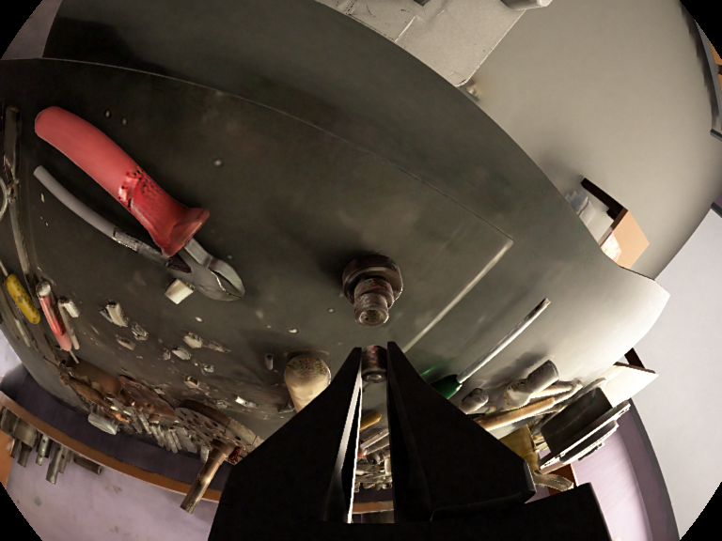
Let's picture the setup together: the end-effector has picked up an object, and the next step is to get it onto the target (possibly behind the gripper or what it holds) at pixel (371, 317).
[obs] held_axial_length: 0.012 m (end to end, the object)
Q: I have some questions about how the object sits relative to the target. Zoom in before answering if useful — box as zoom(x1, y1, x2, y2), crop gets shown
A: zoom(300, 260, 430, 390)
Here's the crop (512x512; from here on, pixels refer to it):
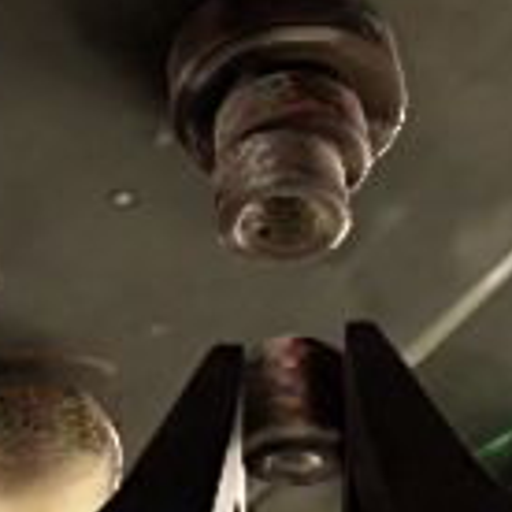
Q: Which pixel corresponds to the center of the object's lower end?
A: (293, 361)
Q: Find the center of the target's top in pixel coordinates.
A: (283, 228)
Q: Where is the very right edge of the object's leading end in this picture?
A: (348, 358)
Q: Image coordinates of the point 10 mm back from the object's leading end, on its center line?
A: (294, 445)
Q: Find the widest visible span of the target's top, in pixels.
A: 136 px
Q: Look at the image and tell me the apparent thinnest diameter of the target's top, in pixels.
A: 87 px
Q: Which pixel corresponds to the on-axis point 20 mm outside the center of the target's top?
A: (301, 371)
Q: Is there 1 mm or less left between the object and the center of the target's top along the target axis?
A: no
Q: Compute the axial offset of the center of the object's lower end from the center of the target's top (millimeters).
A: 19.9 mm
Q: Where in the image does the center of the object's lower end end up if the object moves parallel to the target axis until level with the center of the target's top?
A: (276, 218)
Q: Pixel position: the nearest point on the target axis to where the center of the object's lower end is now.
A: (301, 370)
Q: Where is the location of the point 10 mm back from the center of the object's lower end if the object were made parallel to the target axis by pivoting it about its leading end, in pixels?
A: (303, 443)
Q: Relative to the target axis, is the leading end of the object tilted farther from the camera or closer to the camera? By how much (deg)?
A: closer, 1 degree
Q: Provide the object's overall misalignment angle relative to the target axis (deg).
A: 5 degrees
